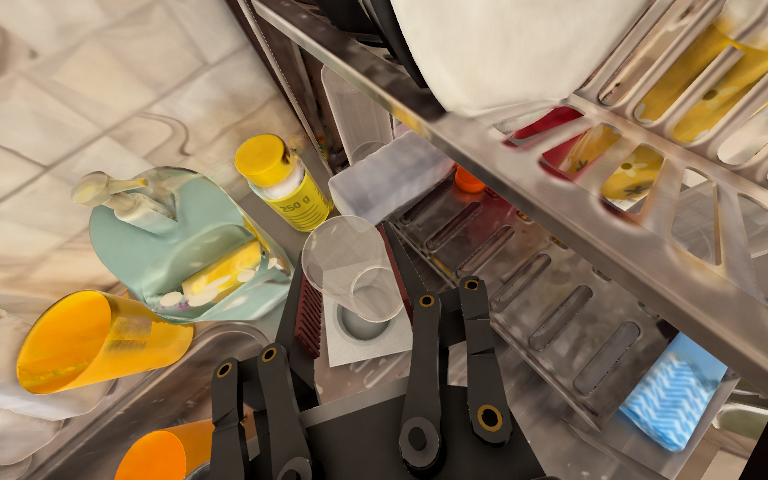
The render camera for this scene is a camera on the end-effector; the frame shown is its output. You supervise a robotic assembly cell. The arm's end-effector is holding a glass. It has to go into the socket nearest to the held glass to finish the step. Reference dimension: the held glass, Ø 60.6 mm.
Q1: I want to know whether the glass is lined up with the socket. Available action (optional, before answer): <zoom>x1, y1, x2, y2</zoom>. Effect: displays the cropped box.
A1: <zoom>280, 200, 440, 360</zoom>
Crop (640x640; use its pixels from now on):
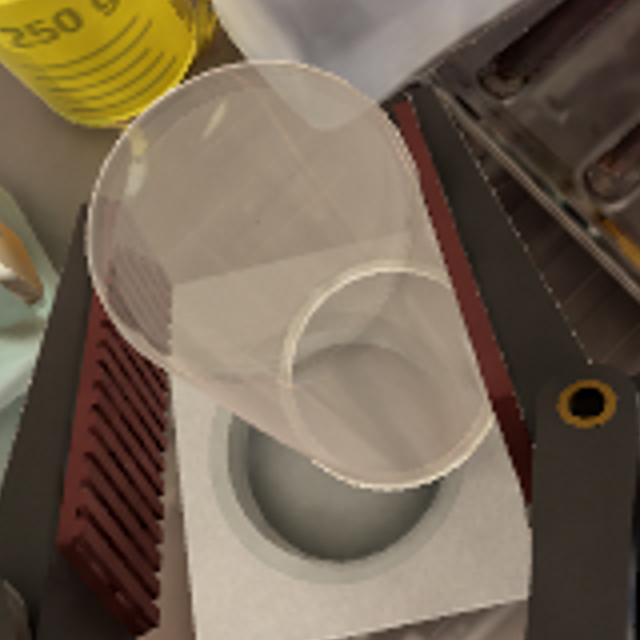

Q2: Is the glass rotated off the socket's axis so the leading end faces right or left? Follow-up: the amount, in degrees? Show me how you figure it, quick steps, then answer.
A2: Leading end at (390, 369)
50 mm back along its center line: (352, 327)
If it were straight, that would be at (357, 329)
The difference has a component of 4.7 px left
At about 4.51 px/mm, that's 4.7 / 4.51 = 1.0 mm
Its rear end leans asin(1.0 / 50) = 1° that way, so its leading end points right
Answer: right, 1°

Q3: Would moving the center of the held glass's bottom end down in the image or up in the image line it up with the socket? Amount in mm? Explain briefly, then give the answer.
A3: Leading end at (390, 369), socket at (336, 441)
Gap along the axis ≈ 31.3 mm
Pushed straight in, it lands at (406, 388)
Its miss has a component of 51.7 px up in the image
Scale that way ≈ 3.49 px/mm
Offset = 51.7 / 3.49 = 14.8 mm
Answer: down, 14.8 mm

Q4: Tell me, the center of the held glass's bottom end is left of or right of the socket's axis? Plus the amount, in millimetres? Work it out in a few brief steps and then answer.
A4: Leading end at (390, 369), socket at (336, 441)
Gap along the axis ≈ 31.3 mm
Pushed straight in, it lands at (406, 388)
Its miss has a component of 69.2 px right
Scale that way ≈ 3.37 px/mm
Offset = 69.2 / 3.37 = 20.5 mm
Answer: right, 20.5 mm

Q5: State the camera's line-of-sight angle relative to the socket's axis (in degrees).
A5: 13°

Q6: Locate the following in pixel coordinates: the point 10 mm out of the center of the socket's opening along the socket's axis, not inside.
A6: (329, 437)

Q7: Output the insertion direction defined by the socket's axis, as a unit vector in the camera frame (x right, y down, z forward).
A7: [0.12, 0.37, 0.92]

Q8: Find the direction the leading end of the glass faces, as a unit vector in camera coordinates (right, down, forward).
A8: [0.14, 0.38, 0.91]

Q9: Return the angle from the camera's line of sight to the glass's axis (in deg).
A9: 14°
